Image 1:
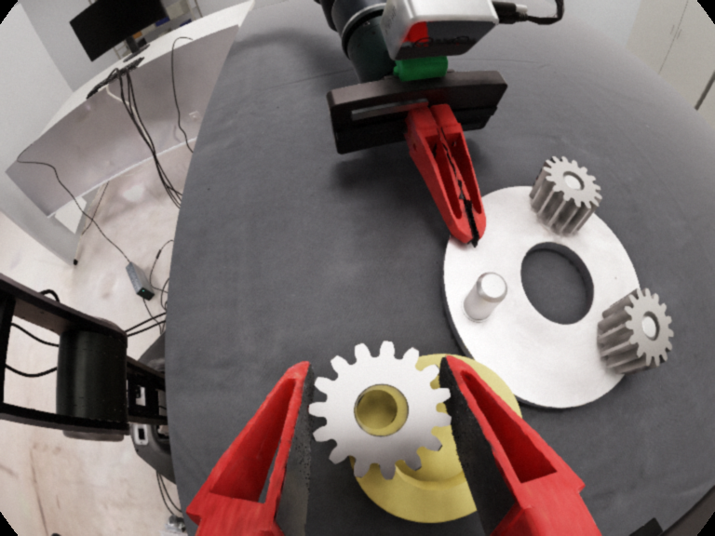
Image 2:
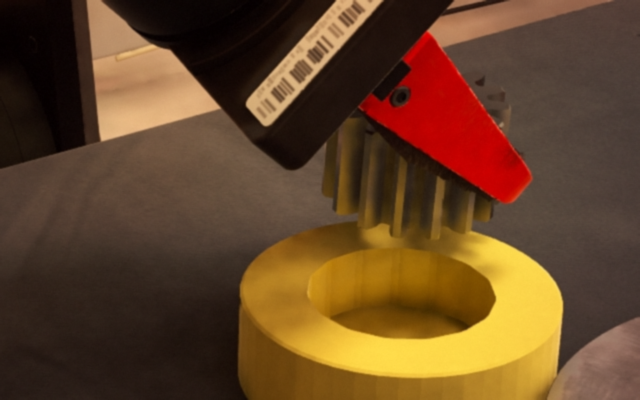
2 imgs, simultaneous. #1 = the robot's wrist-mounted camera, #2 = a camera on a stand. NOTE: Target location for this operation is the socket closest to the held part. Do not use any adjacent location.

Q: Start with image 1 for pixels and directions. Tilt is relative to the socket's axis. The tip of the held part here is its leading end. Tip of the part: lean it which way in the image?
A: Right
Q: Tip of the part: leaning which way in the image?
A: Left
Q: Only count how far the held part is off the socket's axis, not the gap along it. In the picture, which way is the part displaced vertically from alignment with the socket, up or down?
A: Up
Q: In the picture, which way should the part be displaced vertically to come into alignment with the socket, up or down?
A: Down
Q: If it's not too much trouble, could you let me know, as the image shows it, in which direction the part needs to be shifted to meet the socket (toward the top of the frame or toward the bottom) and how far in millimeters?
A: Toward the bottom of the frame, 14.7 mm
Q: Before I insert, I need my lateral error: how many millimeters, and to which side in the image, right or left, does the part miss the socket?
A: 24.9 mm, left
